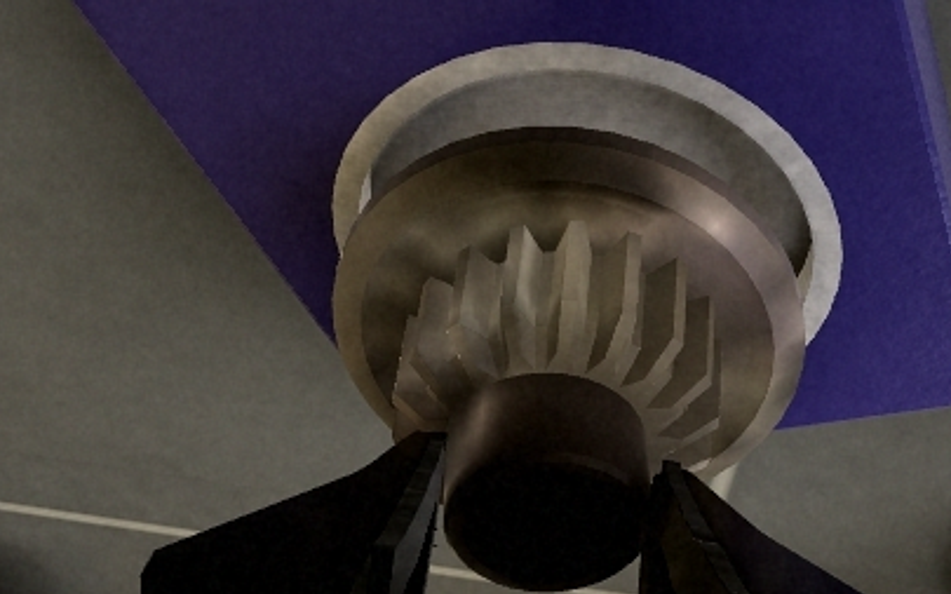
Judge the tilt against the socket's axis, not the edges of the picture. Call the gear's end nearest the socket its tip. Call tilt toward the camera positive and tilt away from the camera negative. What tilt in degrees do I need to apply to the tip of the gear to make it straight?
+7°
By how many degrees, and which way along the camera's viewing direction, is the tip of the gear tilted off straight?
7° away from the camera
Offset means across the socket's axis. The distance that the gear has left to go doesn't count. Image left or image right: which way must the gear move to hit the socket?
Image right
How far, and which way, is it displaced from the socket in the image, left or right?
0.9 mm left
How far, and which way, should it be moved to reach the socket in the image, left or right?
0.9 mm right
